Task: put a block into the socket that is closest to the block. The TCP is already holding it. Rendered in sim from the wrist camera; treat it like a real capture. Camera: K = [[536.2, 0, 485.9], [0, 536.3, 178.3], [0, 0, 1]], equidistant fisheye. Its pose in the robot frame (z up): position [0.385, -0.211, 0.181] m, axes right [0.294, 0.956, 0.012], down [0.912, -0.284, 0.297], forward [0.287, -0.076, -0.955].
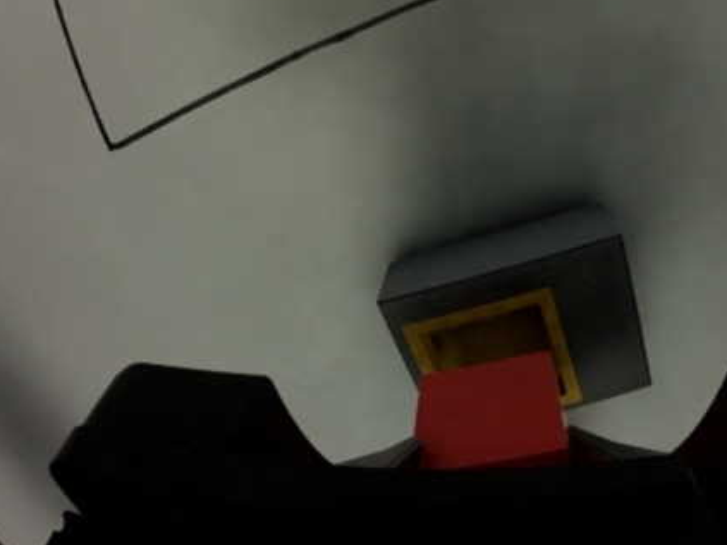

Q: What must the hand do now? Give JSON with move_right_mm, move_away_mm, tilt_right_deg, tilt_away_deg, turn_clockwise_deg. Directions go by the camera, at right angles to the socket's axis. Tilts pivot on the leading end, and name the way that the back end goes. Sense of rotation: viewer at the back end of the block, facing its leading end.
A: {"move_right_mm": -0.4, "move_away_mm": -1.9, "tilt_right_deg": 0, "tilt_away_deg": -2, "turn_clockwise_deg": -3}
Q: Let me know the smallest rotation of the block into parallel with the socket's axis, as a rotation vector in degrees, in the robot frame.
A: [0, -2, 0]
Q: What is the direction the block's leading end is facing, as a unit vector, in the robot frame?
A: [-0.04, 0.01, -1.00]
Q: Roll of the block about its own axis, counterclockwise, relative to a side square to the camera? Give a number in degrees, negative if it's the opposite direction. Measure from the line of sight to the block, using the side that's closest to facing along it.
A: +11
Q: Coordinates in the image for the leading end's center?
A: (499, 408)
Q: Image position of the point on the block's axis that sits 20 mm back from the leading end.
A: (501, 454)
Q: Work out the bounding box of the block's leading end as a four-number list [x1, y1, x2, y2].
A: [420, 349, 569, 456]
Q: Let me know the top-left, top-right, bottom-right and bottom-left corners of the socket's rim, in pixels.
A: (418, 334), (539, 302), (567, 394), (458, 421)
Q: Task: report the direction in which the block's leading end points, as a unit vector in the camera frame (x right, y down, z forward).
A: [-0.02, -0.33, 0.94]
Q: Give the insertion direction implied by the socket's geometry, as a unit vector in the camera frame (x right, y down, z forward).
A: [-0.01, -0.30, 0.95]
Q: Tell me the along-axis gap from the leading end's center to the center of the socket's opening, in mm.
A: 20.0 mm
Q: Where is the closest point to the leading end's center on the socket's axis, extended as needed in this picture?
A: (497, 404)
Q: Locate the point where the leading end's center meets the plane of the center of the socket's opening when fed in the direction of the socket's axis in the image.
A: (497, 371)
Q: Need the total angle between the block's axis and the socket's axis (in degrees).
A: 2 degrees
